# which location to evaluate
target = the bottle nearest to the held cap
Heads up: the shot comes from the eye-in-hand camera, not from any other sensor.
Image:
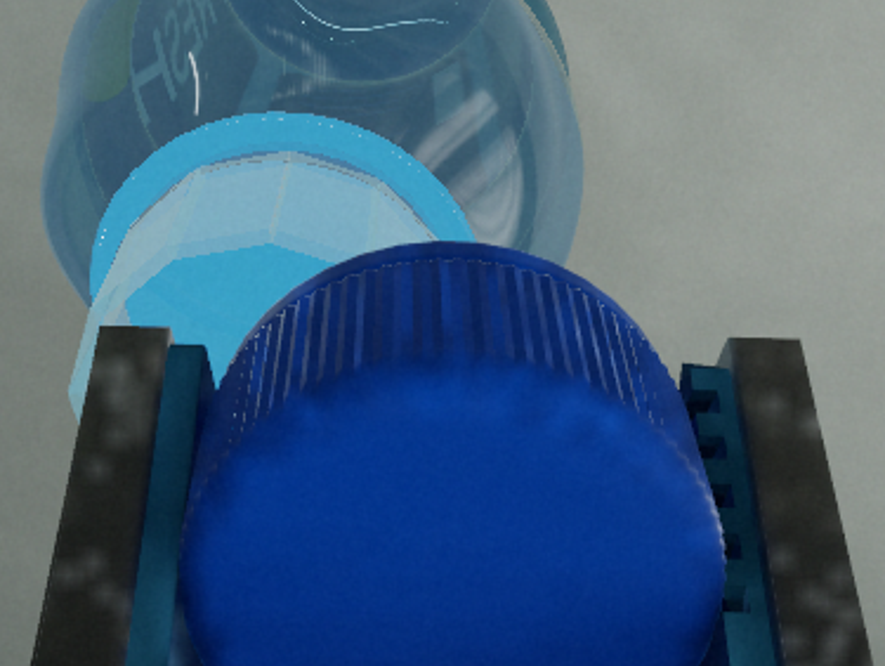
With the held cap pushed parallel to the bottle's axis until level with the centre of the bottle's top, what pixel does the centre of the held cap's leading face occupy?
(443,420)
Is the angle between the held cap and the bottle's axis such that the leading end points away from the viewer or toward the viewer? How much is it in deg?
0 degrees
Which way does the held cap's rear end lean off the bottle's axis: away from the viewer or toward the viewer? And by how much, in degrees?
0 degrees
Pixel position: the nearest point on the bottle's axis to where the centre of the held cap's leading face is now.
(261,428)
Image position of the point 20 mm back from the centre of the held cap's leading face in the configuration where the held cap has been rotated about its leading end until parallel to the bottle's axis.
(447,602)
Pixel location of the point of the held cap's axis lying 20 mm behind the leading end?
(450,603)
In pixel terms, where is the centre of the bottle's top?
(266,407)
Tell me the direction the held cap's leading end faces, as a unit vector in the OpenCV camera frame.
[0.02, -0.44, 0.90]
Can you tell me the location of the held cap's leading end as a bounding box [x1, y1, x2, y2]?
[214, 237, 675, 616]
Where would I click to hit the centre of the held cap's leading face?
(443,442)
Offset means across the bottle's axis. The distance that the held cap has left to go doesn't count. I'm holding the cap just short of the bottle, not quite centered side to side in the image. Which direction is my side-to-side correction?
Leftward.
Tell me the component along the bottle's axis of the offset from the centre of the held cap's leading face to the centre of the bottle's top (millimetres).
3.3 mm
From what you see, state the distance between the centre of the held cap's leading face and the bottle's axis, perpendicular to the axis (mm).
16.1 mm
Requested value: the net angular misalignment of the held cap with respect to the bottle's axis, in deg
1 degree
